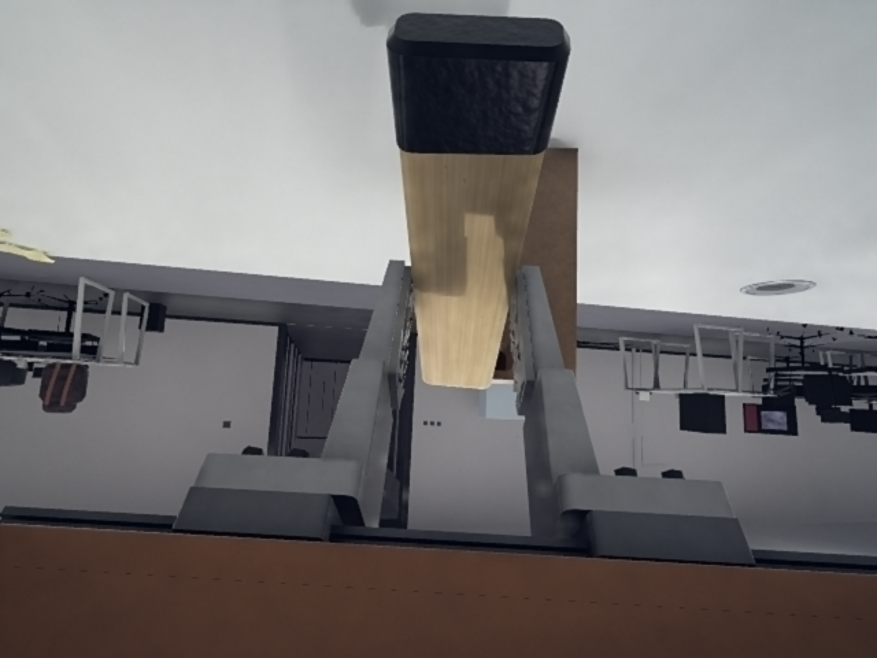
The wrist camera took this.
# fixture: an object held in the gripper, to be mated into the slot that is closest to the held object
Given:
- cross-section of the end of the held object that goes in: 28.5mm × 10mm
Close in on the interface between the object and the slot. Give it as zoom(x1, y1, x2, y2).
zoom(280, 150, 660, 530)
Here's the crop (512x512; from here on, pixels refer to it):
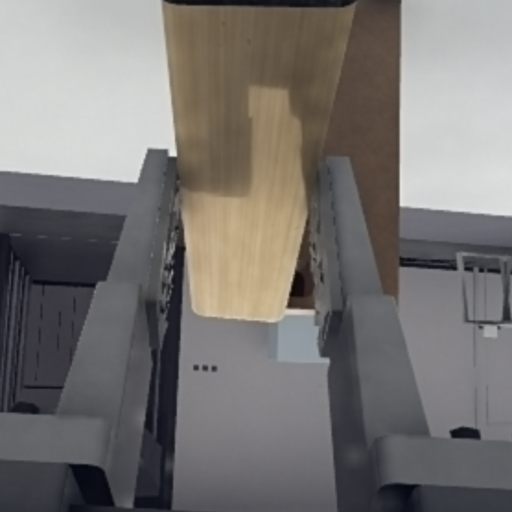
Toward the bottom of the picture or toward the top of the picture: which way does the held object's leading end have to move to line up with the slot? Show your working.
Leading end at (238, 305), slot at (268, 277)
Gap along the axis ≈ 7.4 mm
Pushed straight in, it lands at (238, 306)
Its miss has a component of 29.4 px toward the bottom of the picture
Scale that way ≈ 3.13 px/mm
Offset = 29.4 / 3.13 = 9.4 mm
Final answer: up
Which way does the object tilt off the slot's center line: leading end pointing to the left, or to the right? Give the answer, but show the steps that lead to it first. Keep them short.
Leading end at (238, 305)
50 mm back along its center line: (243, 221)
If it were straight, that would be at (237, 297)
The difference has a component of 7.0 px to the right
At about 4.29 px/mm, that's 7.0 / 4.29 = 1.6 mm
Its tail end leans asin(1.6 / 50) = 2° that way, so its leading end points to the left
Final answer: left
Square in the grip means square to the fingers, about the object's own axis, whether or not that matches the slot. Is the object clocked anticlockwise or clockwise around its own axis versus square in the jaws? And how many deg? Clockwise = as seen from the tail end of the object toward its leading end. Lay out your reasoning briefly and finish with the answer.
Across its leading end, its midline runs from (192, 301) to (284, 309)
Square in the fingers, that would run from (192, 303) to (284, 307)
So it's rolled about 2° clockwise
Final answer: clockwise, 2 degrees
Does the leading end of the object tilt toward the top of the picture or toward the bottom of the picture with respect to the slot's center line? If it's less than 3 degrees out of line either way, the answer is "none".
down
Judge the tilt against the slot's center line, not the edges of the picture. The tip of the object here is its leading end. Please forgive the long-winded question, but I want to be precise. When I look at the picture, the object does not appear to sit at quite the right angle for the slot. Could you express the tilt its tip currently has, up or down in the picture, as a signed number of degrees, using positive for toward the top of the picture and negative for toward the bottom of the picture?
-21°
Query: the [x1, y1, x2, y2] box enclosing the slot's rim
[220, 256, 316, 297]
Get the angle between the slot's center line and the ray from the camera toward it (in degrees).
5 degrees
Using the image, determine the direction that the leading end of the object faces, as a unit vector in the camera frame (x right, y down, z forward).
[0.01, 0.49, 0.87]
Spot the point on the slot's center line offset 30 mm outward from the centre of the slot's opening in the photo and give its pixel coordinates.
(273, 268)
